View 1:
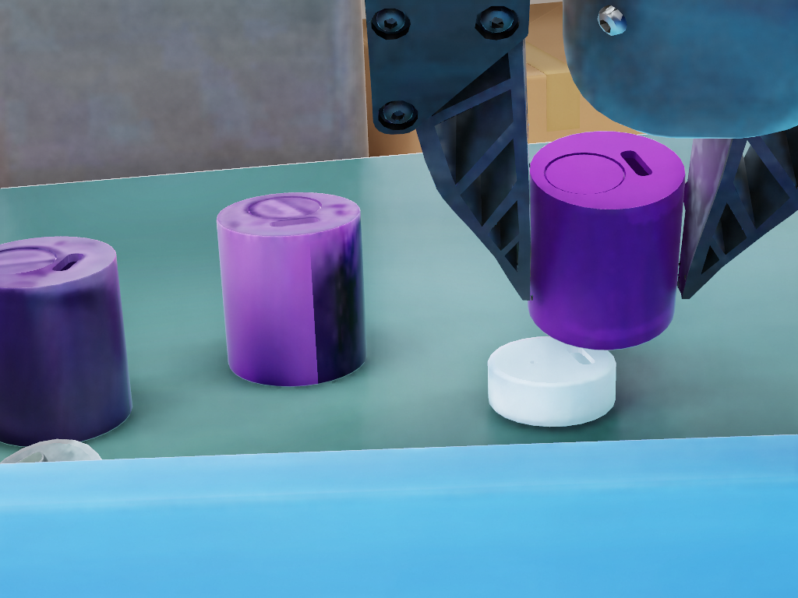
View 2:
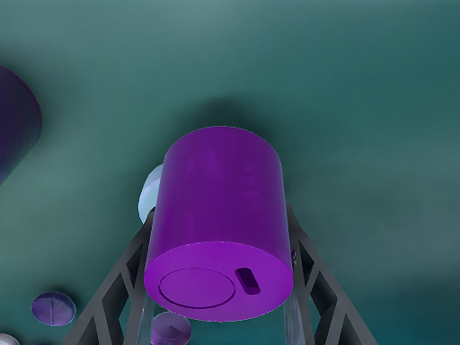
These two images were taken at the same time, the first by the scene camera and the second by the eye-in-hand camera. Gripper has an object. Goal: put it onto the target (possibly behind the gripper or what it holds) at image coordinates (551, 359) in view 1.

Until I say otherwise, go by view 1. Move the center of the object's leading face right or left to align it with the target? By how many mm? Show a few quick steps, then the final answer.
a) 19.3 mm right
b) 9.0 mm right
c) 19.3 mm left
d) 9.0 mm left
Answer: Leading end at (600, 307), target at (551, 359)
Gap along the axis ≈ 4.2 mm
Pushed straight on, it lands at (600, 327)
Its miss has a component of 49.1 px right
Scale that way ≈ 5.47 px/mm
Offset = 49.1 / 5.47 = 9.0 mm
=> d
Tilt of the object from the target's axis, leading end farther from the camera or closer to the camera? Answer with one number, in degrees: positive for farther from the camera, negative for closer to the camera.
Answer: 14
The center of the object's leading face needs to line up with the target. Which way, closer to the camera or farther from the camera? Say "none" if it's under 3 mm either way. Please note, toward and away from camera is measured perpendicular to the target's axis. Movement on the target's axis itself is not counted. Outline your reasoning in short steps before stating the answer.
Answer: View 1: leading end at (600, 307), target at (551, 359)
View 2: leading end at (222, 171), target at (182, 212)
Let g be the gap along the axis, d the offset away from view 1's camera, and s the offset to the right in view 1
s ≈ 9.0 mm
In view 1 it looks 9.9 mm out along the axis: 0.92 g + 0.39 d - 0.01 s = 9.9
In view 2 it looks -10.7 mm out along the axis: 0.59 g - 0.81 d - 0.08 s = -10.7
Solving: g = 4.3 mm, d = 15.5 mm
=> Closer
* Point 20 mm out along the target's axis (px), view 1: (551, 254)
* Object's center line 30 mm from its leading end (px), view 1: (606, 168)
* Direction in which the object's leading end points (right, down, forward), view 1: [0.04, 0.82, 0.58]
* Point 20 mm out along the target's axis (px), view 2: (173, 265)
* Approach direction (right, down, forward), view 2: [0.01, -0.50, 0.86]
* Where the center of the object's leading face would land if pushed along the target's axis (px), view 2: (222, 162)
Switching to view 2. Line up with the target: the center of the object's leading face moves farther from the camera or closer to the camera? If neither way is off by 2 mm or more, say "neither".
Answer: Farther
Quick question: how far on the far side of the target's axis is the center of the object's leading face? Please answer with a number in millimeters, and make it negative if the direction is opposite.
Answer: -15.8
